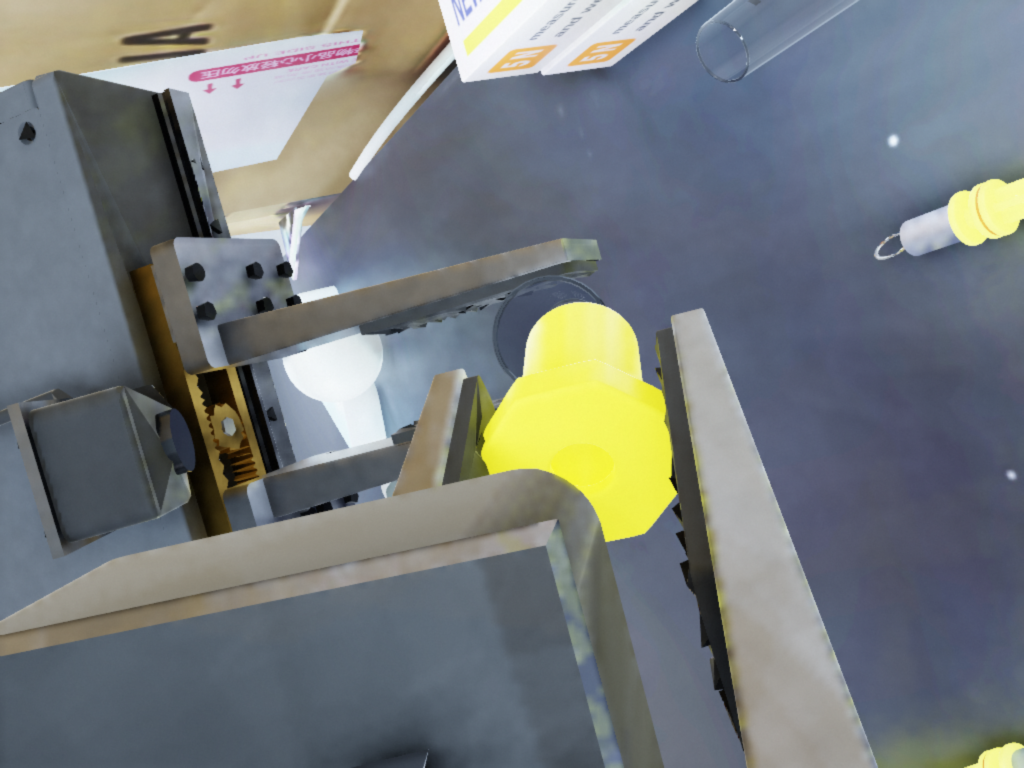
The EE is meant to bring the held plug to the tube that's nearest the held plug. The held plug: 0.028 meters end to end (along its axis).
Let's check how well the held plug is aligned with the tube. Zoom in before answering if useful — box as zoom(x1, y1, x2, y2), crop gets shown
zoom(430, 140, 790, 500)
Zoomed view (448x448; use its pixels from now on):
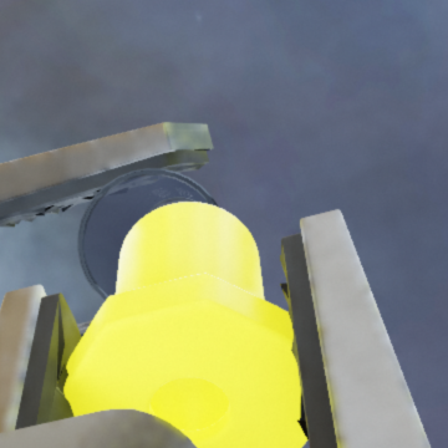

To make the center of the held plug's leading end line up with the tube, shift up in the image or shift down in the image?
Up

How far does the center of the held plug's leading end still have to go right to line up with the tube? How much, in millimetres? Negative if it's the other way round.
-4.7

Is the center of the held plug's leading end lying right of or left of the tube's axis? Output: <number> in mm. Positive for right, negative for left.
4.7

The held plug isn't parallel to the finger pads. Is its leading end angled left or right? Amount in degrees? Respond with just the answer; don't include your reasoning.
0°

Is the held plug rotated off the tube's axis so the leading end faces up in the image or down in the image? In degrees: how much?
Up, 28°

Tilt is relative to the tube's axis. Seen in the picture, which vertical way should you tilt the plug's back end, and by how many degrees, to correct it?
Up, 28°

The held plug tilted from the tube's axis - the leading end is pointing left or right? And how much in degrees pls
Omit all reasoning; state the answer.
Left, 1°

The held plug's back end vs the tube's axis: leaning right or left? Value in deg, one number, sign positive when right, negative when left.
1
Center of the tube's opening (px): [152, 244]
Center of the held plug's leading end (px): [188, 262]
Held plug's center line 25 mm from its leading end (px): [189, 390]
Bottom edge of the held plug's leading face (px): [188, 320]
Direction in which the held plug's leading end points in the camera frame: [0.06, -0.53, 0.85]

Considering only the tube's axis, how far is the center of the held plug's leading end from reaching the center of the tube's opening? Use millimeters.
Hard to tell from nearly end-on: about 1 to 17 mm. A look from the side would settle it.
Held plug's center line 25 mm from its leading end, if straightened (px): [185, 270]
